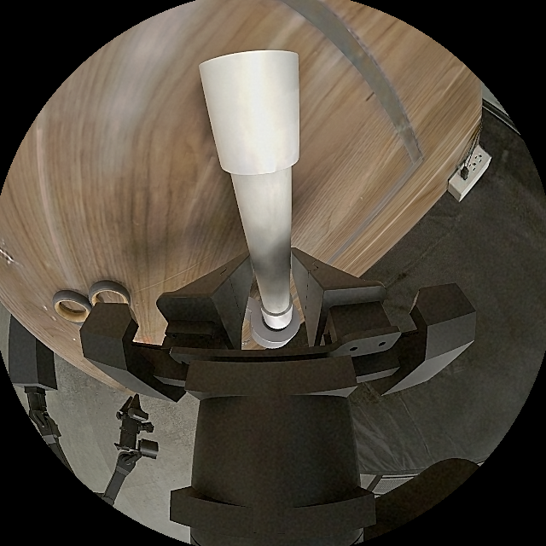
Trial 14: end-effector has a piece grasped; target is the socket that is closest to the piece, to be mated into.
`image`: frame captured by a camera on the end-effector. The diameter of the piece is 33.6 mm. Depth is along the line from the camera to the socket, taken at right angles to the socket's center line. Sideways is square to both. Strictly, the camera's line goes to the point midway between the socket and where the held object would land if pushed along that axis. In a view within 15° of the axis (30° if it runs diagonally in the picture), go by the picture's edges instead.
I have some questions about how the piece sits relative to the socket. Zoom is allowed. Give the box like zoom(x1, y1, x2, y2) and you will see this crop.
zoom(230, 250, 330, 350)
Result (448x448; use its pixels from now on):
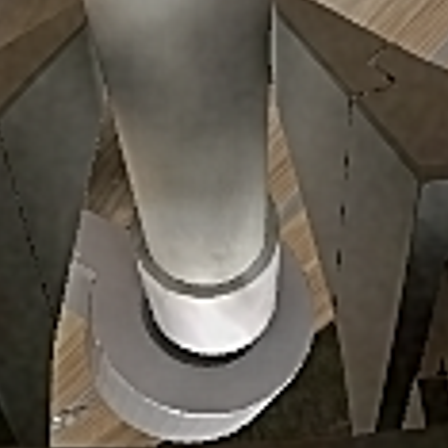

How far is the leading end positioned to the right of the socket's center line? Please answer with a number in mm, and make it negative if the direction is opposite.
+0.9

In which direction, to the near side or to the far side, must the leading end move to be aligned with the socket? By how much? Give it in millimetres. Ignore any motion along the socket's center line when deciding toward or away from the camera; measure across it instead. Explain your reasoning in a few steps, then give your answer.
Leading end at (213, 294), socket at (204, 305)
Gap along the axis ≈ 3.5 mm
Pushed straight in, it lands at (210, 299)
Its miss has a component of 8.8 px to the far side
Scale that way ≈ 3.41 px/mm
Offset = 8.8 / 3.41 = 2.6 mm
Answer: near side, 2.6 mm
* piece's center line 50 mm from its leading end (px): (204, 216)
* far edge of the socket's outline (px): (229, 253)
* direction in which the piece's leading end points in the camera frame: [0.06, 0.54, 0.84]
